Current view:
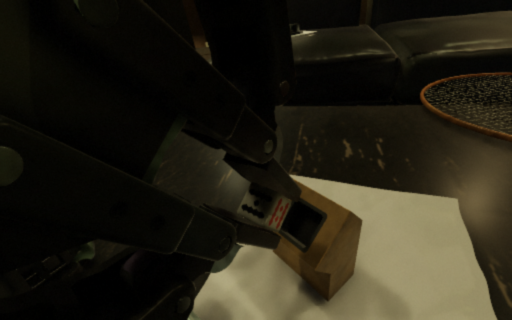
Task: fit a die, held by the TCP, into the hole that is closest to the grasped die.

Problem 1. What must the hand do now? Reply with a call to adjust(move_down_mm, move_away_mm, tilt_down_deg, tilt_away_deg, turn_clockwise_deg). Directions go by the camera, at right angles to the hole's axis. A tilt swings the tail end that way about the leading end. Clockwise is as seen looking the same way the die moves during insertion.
adjust(-0.6, -1.5, 2, 6, 9)
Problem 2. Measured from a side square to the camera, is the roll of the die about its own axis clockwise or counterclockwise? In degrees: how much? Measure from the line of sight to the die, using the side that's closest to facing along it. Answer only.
counterclockwise, 3 degrees
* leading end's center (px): (272, 211)
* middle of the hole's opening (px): (300, 222)
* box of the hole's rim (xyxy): [278, 199, 323, 248]
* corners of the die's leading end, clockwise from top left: (266, 190), (293, 201), (278, 233), (252, 219)
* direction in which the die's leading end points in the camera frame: [0.48, 0.39, 0.78]
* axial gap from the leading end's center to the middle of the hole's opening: 26 mm
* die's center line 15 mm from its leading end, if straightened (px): (254, 202)
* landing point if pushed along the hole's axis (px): (297, 222)
